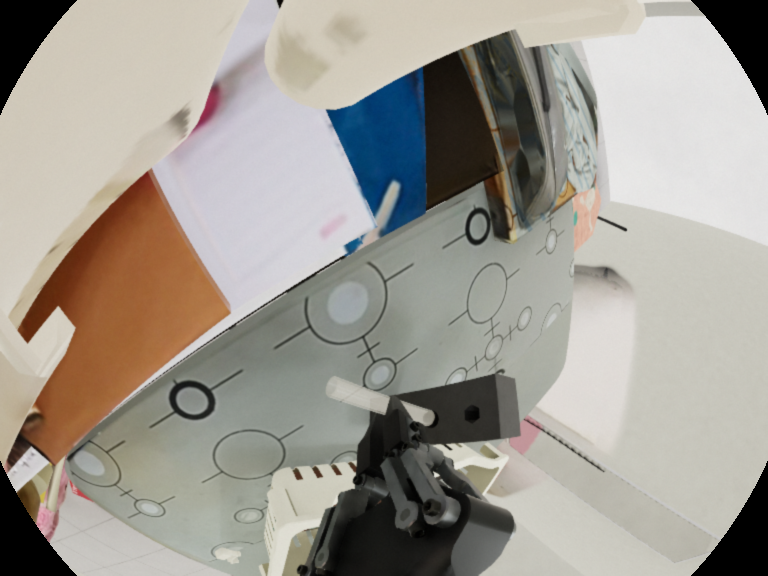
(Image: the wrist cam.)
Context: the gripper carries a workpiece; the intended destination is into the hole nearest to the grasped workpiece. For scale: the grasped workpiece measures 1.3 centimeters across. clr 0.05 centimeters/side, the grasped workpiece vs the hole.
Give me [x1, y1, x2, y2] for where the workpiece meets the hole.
[360, 360, 460, 460]
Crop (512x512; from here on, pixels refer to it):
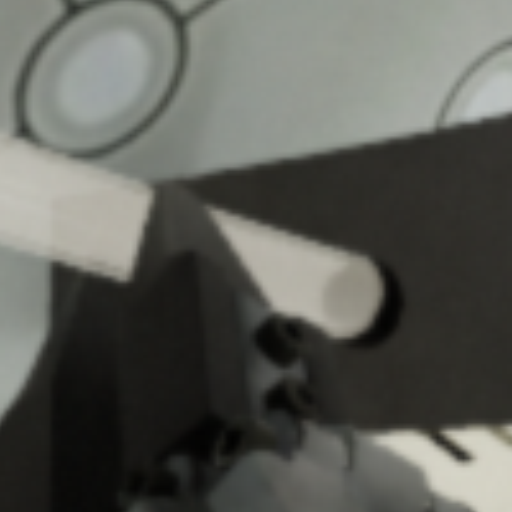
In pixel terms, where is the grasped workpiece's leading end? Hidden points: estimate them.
(347, 296)
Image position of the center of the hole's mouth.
(365, 304)
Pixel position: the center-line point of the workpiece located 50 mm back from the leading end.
(102, 222)
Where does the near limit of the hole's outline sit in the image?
(403, 305)
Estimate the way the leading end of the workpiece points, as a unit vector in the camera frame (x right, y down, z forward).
[0.72, 0.48, 0.51]
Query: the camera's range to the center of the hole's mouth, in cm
22.9 cm
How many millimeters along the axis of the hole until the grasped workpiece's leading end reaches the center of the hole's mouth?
2.0 mm
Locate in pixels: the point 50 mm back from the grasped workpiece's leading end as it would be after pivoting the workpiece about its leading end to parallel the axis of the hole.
(94, 276)
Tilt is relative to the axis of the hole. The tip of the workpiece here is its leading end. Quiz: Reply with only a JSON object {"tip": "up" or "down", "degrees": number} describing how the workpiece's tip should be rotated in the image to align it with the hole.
{"tip": "up", "degrees": 8}
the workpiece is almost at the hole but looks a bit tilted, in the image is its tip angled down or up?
its tip is angled down.
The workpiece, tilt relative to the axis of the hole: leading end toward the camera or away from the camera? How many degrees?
0°
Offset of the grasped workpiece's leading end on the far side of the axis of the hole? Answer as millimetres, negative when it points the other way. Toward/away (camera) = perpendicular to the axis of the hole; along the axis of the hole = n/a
1.9
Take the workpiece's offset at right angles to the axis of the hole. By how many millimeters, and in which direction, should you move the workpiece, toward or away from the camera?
1.9 mm toward the camera
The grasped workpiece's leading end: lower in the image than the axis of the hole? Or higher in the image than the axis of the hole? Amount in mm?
Higher, 0.9 mm
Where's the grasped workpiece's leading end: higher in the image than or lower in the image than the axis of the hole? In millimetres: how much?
Higher, 0.9 mm
